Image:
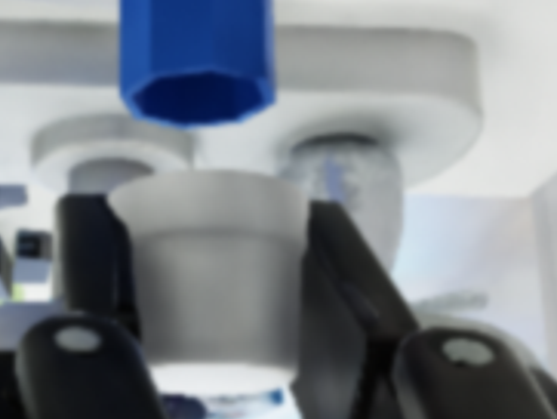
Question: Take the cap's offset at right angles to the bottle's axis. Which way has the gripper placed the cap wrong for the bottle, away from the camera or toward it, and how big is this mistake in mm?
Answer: Away from the camera, 2 mm.
